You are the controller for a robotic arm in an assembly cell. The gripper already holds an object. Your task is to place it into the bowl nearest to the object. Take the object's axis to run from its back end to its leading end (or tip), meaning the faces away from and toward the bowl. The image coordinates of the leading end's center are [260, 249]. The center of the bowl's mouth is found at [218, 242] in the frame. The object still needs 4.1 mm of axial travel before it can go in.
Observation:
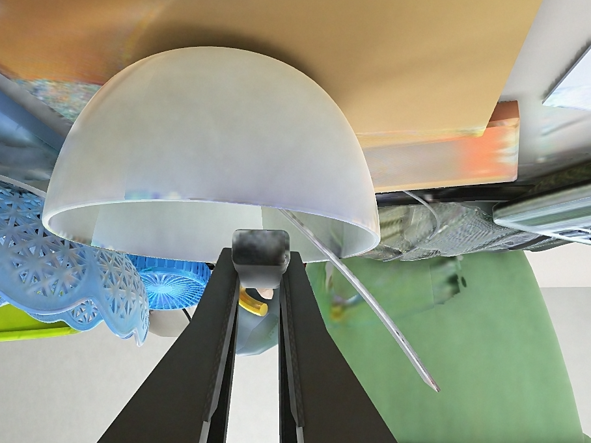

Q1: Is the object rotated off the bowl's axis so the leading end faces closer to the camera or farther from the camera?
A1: farther
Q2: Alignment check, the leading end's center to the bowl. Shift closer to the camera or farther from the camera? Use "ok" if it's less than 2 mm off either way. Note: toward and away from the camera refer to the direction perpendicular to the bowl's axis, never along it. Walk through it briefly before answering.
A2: Leading end at [260, 249], bowl at [218, 242]
Gap along the axis ≈ 4.1 mm
Pushed straight in, it lands at [260, 235]
Its miss has a component of 8.7 px closer to the camera
Scale that way ≈ 0.58 px/mm
Offset = 8.7 / 0.58 = 15.0 mm
Answer: farther
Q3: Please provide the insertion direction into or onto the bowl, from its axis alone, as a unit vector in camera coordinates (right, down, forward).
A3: [0.03, -0.97, 0.23]
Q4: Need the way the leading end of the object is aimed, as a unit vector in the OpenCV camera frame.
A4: [0.02, -0.96, 0.27]
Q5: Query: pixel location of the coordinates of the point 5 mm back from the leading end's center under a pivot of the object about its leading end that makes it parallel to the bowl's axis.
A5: [260, 265]
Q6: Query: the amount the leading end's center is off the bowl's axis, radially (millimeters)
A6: 20.1 mm
